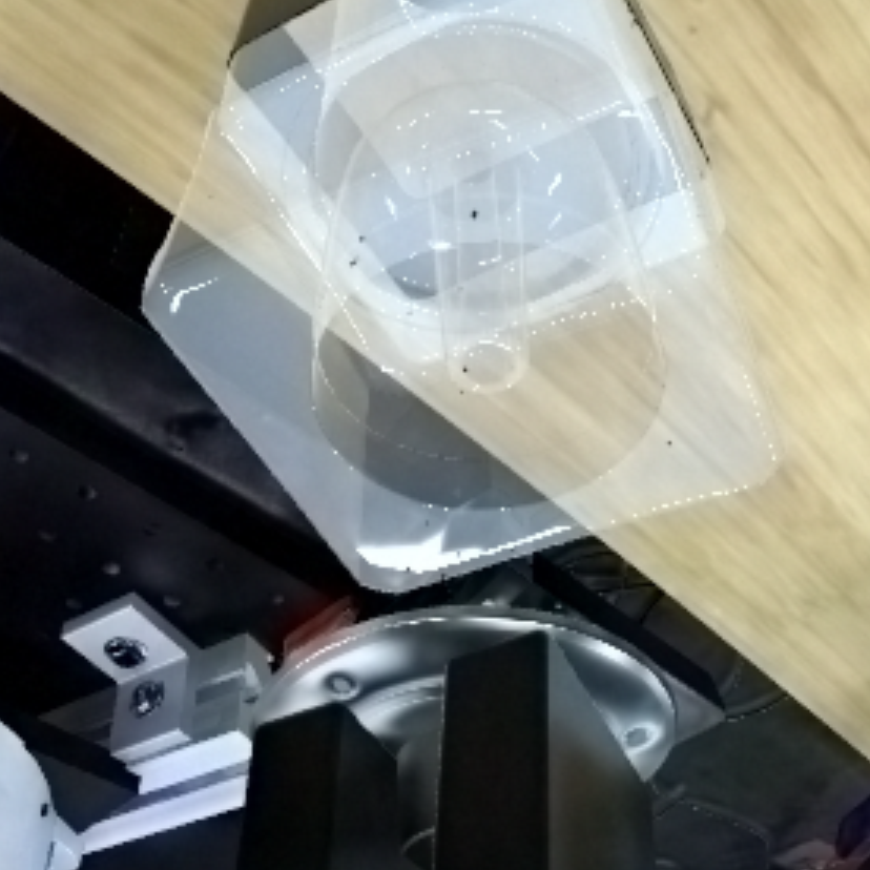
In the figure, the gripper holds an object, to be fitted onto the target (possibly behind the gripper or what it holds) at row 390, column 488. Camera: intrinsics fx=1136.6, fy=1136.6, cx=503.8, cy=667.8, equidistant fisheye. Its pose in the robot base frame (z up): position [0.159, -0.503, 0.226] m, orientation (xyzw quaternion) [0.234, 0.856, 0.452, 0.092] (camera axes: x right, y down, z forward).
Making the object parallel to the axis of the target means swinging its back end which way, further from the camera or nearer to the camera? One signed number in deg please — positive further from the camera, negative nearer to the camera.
0
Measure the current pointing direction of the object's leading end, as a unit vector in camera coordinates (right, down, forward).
[-0.06, -0.82, 0.58]
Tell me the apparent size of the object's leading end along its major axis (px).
426 px
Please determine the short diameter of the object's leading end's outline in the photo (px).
228 px
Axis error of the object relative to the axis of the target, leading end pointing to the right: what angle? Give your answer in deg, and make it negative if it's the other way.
0
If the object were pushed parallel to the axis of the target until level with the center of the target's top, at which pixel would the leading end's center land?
x=453, y=443
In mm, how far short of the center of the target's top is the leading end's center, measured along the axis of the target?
31.4 mm
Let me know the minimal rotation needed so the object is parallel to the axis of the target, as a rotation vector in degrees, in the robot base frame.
[0, 0, 0]
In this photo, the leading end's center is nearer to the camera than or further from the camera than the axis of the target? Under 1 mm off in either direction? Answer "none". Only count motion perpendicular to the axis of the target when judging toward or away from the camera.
Further
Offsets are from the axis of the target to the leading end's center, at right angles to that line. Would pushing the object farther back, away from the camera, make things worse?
Yes
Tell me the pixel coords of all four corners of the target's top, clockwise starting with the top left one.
x=120, y=296, x=665, y=77, x=794, y=483, x=372, y=608
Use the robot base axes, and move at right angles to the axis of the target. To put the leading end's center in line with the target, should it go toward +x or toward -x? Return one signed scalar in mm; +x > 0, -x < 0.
-5.9
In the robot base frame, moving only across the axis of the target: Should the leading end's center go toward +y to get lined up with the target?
No
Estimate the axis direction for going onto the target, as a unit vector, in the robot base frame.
[0.00, 0.00, -1.00]
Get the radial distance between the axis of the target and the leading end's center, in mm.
7.1 mm
